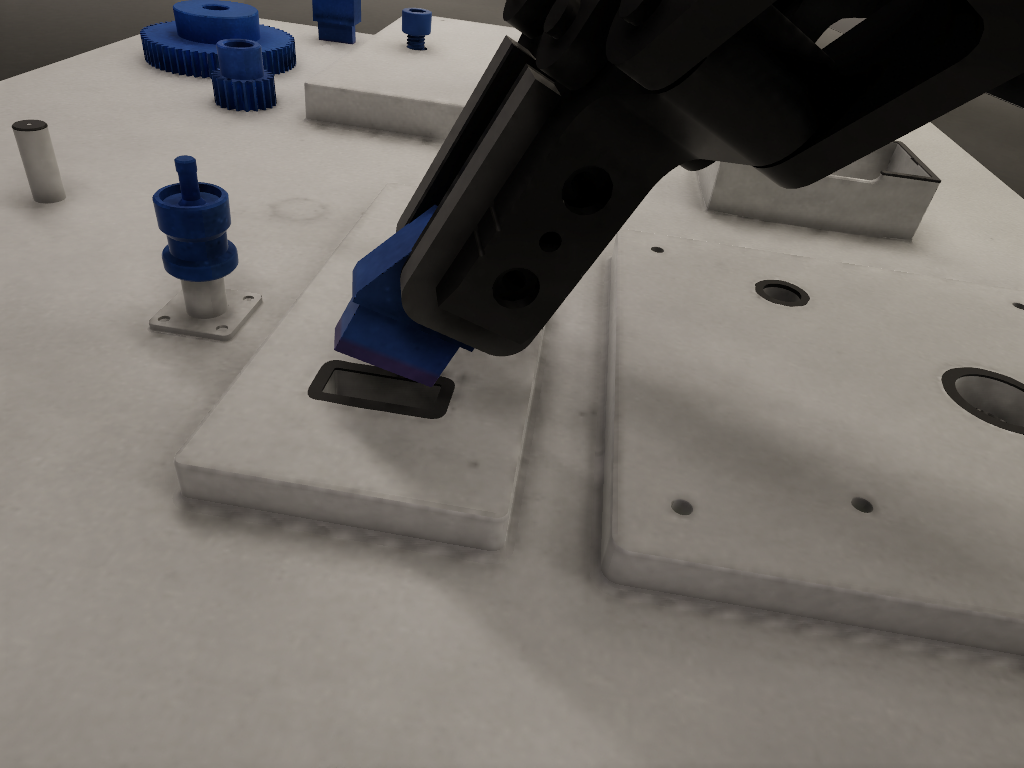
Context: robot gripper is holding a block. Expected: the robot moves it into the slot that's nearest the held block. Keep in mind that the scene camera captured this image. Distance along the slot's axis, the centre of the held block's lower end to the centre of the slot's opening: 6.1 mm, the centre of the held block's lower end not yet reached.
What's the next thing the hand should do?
Tilt the block's rear end 27° left, pivoting on its leading end. Turn it 18° clockwise, as seen from its rear end. Then slide it straight in.
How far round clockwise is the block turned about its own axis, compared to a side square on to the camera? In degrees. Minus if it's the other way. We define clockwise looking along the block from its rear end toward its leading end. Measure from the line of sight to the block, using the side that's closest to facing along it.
-20
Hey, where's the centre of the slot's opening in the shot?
[382, 388]
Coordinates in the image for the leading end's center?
[383, 358]
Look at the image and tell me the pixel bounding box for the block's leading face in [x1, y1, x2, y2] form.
[333, 328, 431, 388]
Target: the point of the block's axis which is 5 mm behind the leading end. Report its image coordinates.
[397, 336]
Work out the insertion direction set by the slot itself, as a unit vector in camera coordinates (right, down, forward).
[-0.10, 0.79, 0.60]
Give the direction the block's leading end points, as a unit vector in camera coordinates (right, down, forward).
[-0.54, 0.72, 0.44]
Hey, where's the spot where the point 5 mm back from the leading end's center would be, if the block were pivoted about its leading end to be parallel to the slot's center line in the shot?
[383, 334]
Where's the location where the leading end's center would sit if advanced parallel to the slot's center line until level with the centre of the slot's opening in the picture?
[383, 387]
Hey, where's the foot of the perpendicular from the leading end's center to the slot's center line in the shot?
[382, 359]
